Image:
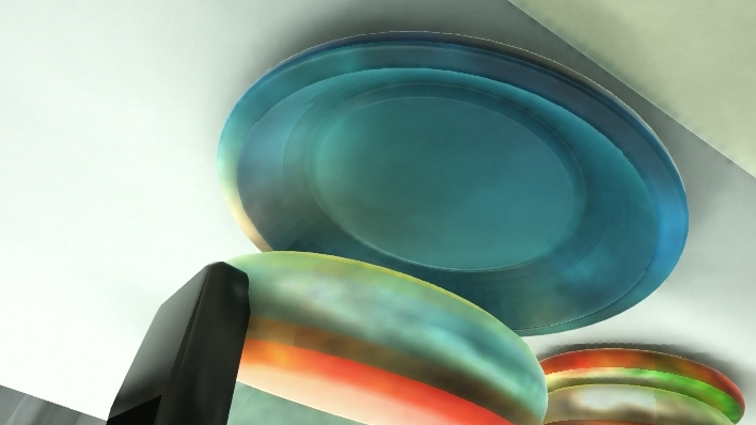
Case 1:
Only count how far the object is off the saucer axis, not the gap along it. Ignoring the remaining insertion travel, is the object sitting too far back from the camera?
Yes.
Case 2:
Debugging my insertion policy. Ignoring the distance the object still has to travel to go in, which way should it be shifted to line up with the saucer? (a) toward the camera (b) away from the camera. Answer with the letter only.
a
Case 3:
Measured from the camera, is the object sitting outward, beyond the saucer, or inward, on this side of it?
Outward
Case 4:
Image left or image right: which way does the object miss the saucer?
Image left
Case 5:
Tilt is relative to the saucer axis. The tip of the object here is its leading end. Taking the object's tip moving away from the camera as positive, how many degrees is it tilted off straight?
-8°
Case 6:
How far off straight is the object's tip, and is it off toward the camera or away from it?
8°, toward the camera
